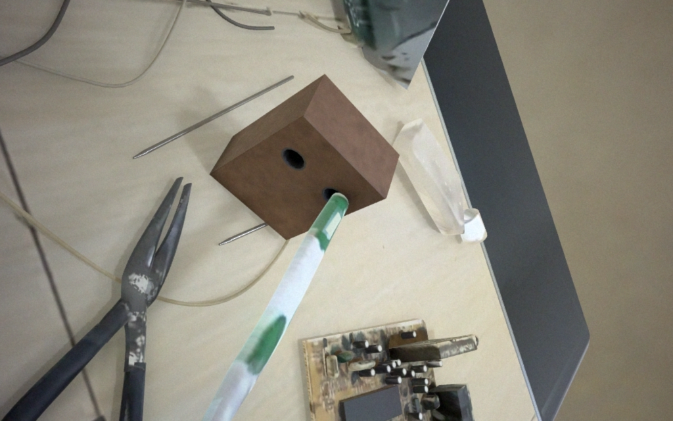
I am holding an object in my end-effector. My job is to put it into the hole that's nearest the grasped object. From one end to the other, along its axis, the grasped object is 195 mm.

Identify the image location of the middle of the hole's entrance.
(333, 197)
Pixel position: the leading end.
(340, 201)
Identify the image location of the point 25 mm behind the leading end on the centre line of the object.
(324, 229)
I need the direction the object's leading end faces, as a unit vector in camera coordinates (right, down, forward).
[0.32, -0.57, 0.76]
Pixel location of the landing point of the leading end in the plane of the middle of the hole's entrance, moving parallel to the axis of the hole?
(341, 198)
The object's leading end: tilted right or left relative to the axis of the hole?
Right
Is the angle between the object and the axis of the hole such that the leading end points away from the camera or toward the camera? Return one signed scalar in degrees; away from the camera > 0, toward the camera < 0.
10.3
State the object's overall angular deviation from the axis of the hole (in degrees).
11.8 degrees
